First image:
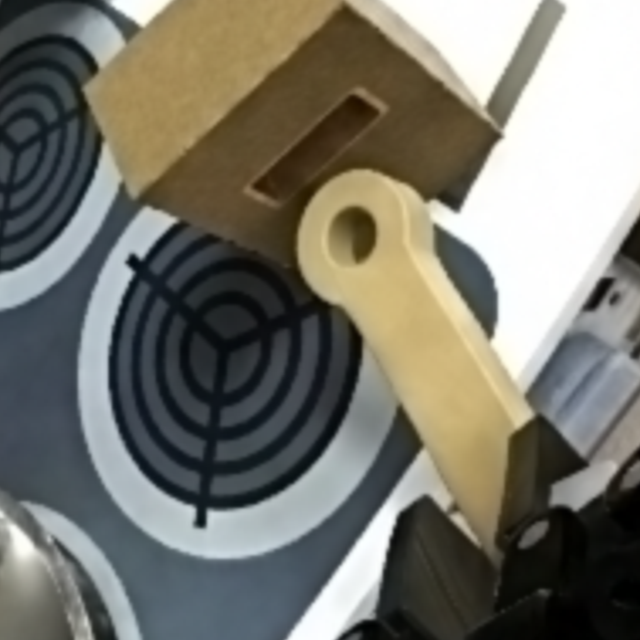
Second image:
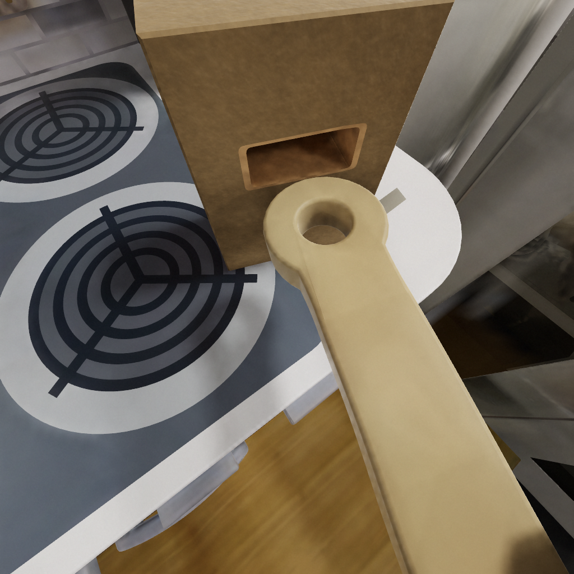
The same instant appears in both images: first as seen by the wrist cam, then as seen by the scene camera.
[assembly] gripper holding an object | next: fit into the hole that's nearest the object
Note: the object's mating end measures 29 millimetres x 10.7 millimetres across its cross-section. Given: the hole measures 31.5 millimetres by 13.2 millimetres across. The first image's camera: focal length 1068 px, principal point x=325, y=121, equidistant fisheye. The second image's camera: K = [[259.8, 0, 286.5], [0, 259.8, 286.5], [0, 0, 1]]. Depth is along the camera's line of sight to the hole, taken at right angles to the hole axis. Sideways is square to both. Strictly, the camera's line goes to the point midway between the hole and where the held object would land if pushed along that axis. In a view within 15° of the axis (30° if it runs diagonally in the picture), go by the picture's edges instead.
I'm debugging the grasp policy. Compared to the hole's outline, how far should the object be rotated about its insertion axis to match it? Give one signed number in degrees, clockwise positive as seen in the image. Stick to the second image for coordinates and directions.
6°
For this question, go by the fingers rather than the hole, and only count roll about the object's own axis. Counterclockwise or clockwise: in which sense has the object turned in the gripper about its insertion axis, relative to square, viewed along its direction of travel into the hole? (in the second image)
Counterclockwise
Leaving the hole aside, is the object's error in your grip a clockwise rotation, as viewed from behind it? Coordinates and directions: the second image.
No
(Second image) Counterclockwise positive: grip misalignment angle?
+4°
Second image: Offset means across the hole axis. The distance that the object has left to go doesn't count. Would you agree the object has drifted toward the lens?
No
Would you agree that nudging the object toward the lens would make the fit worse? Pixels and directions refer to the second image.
No
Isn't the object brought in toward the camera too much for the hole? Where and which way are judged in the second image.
No
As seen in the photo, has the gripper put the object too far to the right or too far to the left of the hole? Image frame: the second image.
It has put it too far to the left.
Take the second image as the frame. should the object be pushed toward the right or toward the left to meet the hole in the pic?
toward the right
